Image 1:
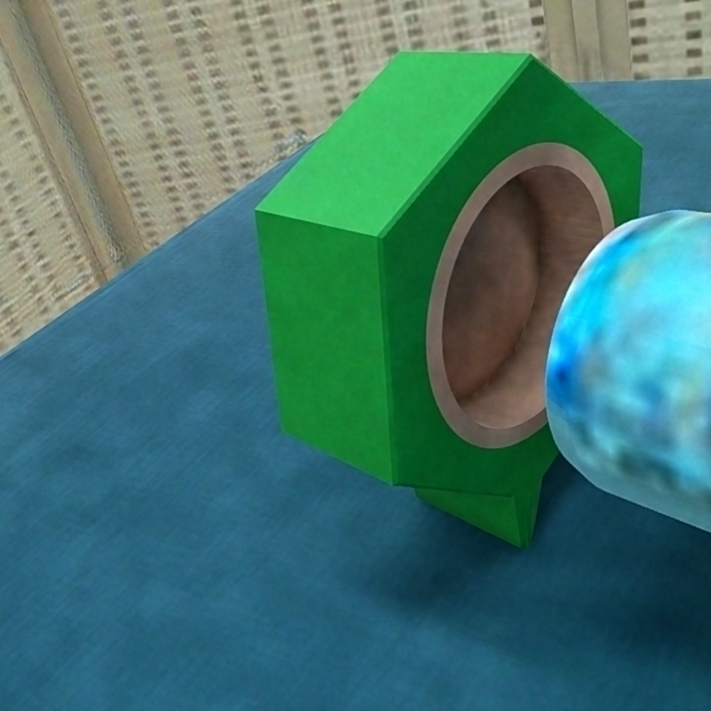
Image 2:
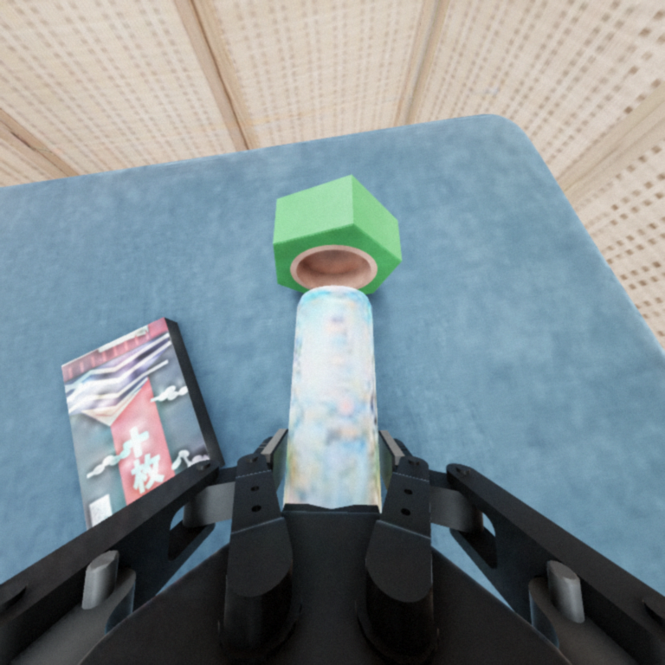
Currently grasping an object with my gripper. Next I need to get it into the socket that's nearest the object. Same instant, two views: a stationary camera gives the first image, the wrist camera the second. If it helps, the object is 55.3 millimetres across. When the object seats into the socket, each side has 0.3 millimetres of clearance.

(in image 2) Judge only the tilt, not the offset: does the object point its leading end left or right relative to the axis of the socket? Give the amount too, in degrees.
right, 1°
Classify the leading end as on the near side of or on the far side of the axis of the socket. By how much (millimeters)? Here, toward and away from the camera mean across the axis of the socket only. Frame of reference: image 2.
far side, 6.0 mm
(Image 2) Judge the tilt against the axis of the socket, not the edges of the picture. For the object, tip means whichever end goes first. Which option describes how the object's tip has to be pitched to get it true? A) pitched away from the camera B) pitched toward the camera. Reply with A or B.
B
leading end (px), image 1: (622, 347)
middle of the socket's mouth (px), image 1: (530, 301)
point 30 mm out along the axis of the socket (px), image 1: (663, 334)
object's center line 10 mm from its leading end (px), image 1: (668, 358)
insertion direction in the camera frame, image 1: [-0.68, -0.25, 0.69]
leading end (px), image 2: (334, 302)
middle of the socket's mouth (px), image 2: (333, 274)
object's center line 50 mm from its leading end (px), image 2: (333, 368)
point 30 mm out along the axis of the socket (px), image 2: (333, 311)
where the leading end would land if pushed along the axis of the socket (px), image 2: (334, 278)
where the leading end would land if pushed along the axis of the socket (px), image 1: (535, 323)
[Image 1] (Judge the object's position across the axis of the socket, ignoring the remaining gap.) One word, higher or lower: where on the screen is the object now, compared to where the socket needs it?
lower
